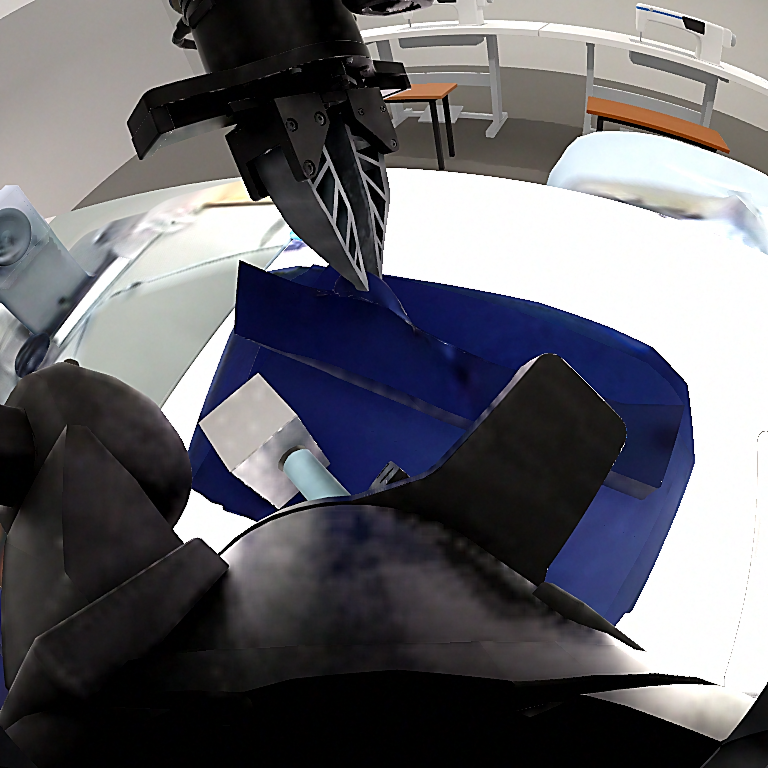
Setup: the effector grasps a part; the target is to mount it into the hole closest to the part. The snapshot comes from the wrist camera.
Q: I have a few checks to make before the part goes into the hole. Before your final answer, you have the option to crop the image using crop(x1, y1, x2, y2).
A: crop(260, 410, 360, 510)
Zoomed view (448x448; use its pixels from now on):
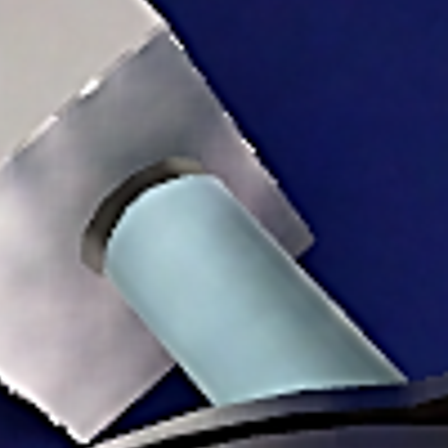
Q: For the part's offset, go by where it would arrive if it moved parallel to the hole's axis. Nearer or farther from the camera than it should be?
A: nearer
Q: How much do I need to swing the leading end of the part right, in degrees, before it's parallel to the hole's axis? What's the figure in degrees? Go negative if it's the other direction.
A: -0.9
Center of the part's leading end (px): [155, 218]
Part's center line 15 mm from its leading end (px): [227, 302]
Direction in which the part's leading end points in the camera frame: [-0.66, -0.53, 0.53]
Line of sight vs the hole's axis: 57.7 degrees
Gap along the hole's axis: 2 mm
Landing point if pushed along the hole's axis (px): [144, 206]
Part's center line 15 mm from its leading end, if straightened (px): [230, 302]
